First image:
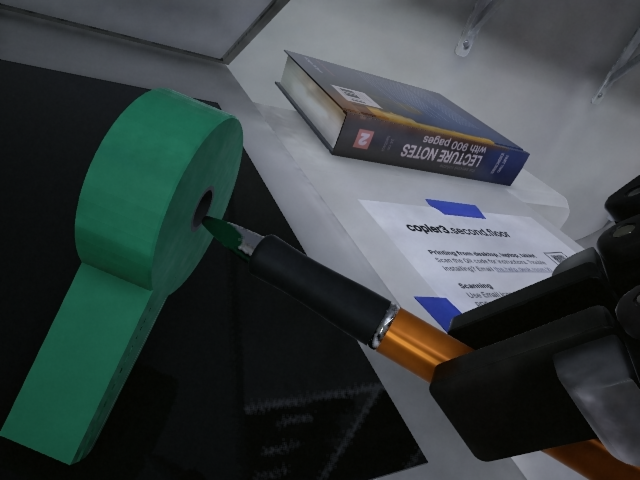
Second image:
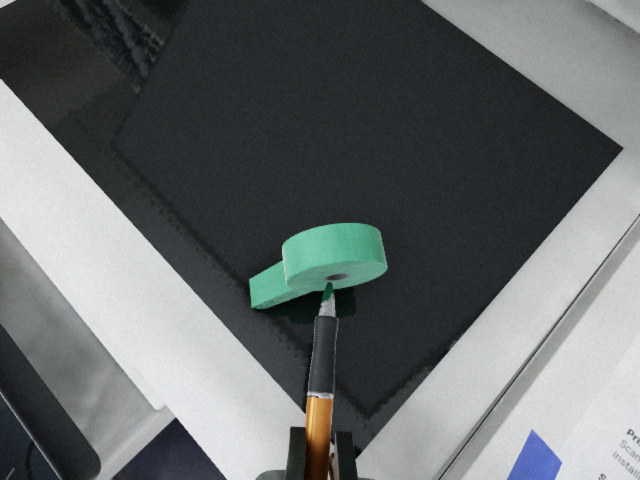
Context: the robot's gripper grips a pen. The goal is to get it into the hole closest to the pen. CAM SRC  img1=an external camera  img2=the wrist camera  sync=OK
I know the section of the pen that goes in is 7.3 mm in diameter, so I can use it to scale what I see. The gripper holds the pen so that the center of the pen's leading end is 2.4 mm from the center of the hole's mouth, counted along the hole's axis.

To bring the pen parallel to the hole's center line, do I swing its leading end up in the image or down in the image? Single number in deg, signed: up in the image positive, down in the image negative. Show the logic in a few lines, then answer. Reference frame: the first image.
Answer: Leading end at (204, 219)
50 mm back along its center line: (368, 316)
If it were straight, that would be at (377, 292)
The difference has a component of 24.5 px down in the image
At about 3.94 px/mm, that's 24.5 / 3.94 = 6.2 mm
Its tail end leans asin(6.2 / 50) = 7° that way, so its leading end points up in the image
Final answer: -7
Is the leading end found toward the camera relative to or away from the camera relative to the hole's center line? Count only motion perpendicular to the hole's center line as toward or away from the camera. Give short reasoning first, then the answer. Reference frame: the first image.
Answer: The first image: leading end at (204, 219), hole at (202, 208)
The second image: leading end at (329, 282), hole at (336, 277)
Let g be the gap along the axis, d the offset away from the first image's camera, and s the offset downward in the first image
s ≈ 2.6 mm
In the first image it looks 1.4 mm out along the axis: 0.96 g + 0.27 d = 1.4
In the second image it looks -4.1 mm across the axis (right is positive): 0.76 d - 0.65 s = -4.1
Solving: g = 2.4 mm, d = -3.2 mm
Final answer: Toward
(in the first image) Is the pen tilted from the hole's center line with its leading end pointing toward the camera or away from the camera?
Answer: Away
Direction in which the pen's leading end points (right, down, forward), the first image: [-0.85, -0.48, 0.21]
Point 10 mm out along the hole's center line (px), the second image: (339, 296)
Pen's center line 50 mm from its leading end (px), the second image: (321, 385)
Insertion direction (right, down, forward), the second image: [-0.14, -0.93, 0.35]
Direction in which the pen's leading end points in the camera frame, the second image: [0.09, -0.93, 0.36]
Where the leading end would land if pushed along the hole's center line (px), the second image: (329, 278)
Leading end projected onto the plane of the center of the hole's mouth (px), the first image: (196, 216)
